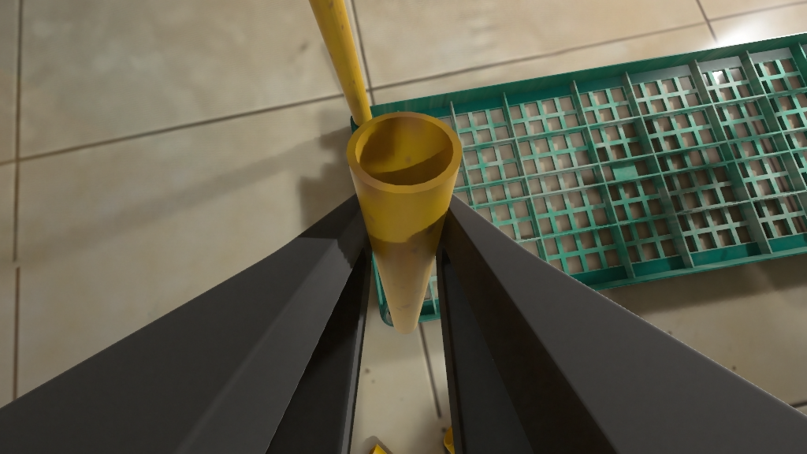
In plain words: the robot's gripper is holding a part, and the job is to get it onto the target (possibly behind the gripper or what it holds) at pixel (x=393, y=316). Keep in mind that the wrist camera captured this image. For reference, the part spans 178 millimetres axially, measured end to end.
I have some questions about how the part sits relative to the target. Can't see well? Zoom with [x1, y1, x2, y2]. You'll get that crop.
[360, 290, 460, 390]
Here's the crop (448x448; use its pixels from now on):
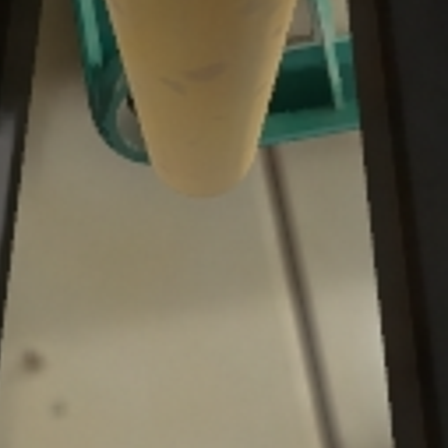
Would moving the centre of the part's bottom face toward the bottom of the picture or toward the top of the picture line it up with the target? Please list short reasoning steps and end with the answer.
Leading end at (201, 139), target at (147, 120)
Gap along the axis ≈ 9.6 mm
Pushed straight on, it lands at (202, 127)
Its miss has a component of 6.9 px toward the bottom of the picture
Scale that way ≈ 5.53 px/mm
Offset = 6.9 / 5.53 = 1.2 mm
=> Up
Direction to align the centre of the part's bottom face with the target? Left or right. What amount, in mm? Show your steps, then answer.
Leading end at (201, 139), target at (147, 120)
Gap along the axis ≈ 9.6 mm
Pushed straight on, it lands at (202, 127)
Its miss has a component of 54.4 px right
Scale that way ≈ 5.3 px/mm
Offset = 54.4 / 5.3 = 10.3 mm
=> Left, 10.3 mm
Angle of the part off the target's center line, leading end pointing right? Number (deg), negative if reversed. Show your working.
Leading end at (201, 139)
50 mm back along its center line: (201, 80)
If it were straight, that would be at (198, 229)
The difference has a component of 2.6 px right
At about 7.29 px/mm, that's 2.6 / 7.29 = 0.4 mm
Its tail end leans asin(0.4 / 50) = 0° that way
=> 0
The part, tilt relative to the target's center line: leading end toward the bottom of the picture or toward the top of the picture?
Down
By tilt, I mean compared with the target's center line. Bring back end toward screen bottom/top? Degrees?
Toward screen bottom, 22°
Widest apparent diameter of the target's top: 86 px
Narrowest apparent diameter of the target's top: 82 px
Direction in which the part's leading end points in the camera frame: [0.01, 0.50, 0.86]
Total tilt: 22 degrees
